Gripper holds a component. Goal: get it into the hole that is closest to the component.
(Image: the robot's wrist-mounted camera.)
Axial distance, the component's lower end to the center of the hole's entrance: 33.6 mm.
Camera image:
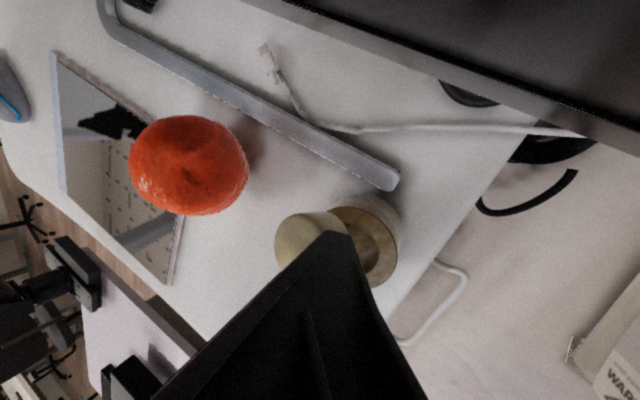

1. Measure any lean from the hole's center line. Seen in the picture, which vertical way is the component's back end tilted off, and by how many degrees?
Up, 12°

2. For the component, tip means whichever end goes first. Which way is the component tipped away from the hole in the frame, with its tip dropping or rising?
dropping

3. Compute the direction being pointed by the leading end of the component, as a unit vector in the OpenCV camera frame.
[0.57, -0.03, 0.82]

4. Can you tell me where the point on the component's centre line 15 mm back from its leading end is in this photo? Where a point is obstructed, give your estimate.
(301, 250)

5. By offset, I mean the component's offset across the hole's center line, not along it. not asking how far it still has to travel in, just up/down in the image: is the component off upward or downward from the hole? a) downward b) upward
b

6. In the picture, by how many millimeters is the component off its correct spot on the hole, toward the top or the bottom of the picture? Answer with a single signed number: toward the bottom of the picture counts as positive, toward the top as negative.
-20 mm

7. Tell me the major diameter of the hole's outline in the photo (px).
58 px

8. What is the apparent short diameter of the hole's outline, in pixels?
48 px

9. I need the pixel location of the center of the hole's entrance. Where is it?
(349, 250)

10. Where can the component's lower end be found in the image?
(322, 243)

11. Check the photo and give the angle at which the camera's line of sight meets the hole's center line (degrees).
32°

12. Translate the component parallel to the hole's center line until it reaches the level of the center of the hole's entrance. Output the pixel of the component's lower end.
(344, 219)
